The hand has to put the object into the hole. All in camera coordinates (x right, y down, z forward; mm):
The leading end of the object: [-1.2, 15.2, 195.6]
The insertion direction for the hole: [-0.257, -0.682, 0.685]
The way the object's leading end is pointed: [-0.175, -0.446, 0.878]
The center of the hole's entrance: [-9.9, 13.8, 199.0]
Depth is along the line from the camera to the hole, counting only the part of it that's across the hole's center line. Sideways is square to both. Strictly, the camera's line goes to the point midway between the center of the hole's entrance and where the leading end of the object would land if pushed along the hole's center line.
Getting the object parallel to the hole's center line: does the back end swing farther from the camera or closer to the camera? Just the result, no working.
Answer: Farther

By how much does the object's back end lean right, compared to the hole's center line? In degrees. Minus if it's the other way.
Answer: -1

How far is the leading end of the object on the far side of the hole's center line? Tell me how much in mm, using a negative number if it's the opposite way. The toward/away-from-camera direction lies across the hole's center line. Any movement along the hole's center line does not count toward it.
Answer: -0.1

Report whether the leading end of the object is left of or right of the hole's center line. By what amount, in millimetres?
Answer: Right, 7.6 mm
